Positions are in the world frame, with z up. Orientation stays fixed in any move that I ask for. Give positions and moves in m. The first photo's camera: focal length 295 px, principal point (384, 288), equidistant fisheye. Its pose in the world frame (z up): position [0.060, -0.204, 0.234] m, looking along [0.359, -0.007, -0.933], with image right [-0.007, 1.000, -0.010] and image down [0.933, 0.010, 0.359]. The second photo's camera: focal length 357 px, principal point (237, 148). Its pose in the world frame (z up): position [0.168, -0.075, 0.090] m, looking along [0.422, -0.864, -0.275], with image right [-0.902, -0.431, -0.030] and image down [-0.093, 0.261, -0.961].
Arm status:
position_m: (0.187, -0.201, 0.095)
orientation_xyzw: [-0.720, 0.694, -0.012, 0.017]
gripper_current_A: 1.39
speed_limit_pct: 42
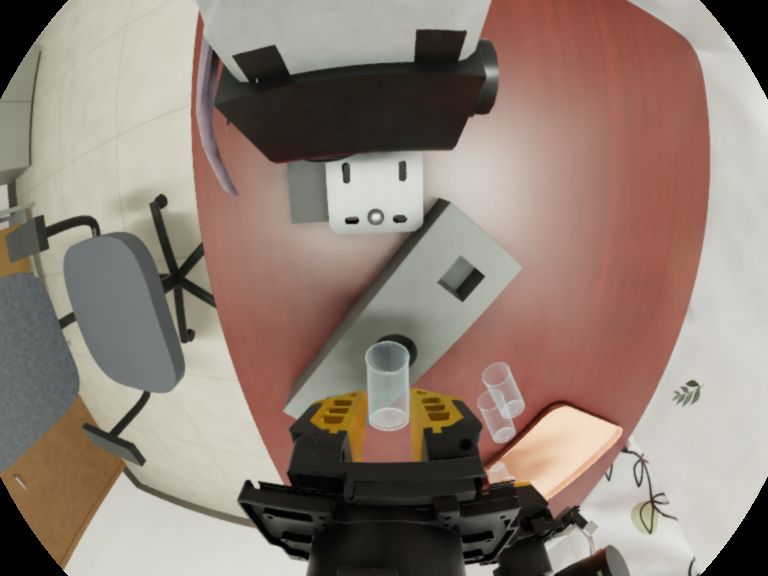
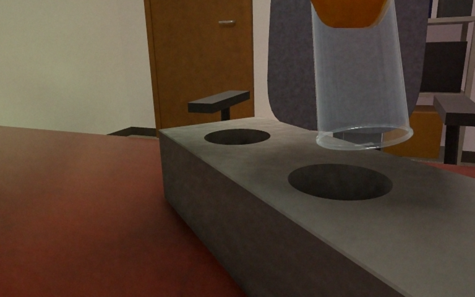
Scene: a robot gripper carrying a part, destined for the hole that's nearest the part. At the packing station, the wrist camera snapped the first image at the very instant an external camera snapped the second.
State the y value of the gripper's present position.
-0.201 m

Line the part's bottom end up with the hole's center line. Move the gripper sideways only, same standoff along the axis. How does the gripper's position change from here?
(0.007, 0.006, 0.000)
